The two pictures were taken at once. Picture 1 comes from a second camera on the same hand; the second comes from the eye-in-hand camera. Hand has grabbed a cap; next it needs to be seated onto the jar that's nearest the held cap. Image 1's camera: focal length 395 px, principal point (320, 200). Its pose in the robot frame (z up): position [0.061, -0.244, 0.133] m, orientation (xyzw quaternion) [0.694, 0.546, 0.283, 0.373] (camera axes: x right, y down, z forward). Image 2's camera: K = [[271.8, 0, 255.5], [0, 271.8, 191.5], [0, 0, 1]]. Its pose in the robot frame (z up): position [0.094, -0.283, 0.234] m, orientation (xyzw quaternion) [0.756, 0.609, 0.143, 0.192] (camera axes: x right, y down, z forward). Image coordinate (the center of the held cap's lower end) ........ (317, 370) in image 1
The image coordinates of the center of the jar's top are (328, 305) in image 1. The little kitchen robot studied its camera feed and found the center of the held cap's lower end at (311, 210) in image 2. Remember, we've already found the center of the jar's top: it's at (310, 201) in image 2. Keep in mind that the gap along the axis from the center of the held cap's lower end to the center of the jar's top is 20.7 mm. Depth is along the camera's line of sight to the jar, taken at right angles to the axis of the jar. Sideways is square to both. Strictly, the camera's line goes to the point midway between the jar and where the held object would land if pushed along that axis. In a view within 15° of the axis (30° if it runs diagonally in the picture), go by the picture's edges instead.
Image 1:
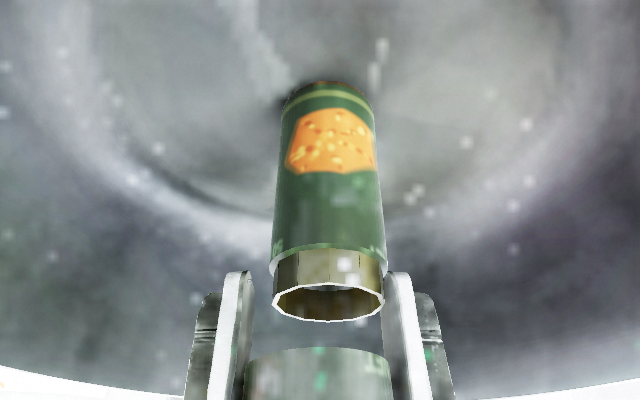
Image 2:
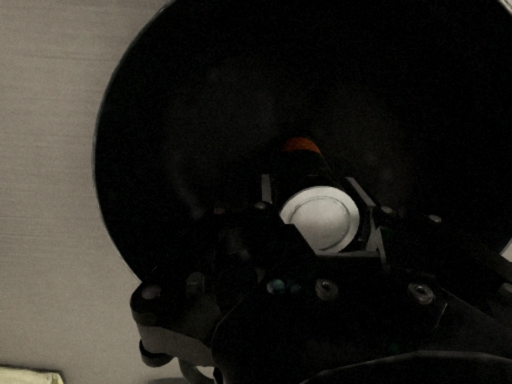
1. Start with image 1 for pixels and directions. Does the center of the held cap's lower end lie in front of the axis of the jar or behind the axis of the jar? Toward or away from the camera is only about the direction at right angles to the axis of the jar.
In front
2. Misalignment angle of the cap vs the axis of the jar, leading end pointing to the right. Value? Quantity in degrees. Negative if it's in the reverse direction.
-2
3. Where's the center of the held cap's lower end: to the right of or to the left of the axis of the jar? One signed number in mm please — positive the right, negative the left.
-3.2
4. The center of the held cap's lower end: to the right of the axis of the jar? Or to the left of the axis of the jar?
Left
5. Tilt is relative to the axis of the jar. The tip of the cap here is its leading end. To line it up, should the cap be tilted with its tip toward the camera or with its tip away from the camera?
Tilt it 4° with its tip toward the camera.
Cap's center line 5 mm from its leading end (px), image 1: (317, 390)
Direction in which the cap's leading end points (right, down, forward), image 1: [-0.03, -0.79, 0.62]
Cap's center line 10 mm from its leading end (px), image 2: (316, 220)
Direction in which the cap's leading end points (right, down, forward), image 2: [-0.02, -0.40, 0.91]
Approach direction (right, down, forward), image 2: [0.02, -0.47, 0.88]
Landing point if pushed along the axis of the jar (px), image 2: (306, 192)
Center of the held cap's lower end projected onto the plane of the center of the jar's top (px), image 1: (318, 298)
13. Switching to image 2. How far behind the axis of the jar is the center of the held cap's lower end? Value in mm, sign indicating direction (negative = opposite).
-6.9
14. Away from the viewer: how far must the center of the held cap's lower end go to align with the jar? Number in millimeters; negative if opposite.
6.9
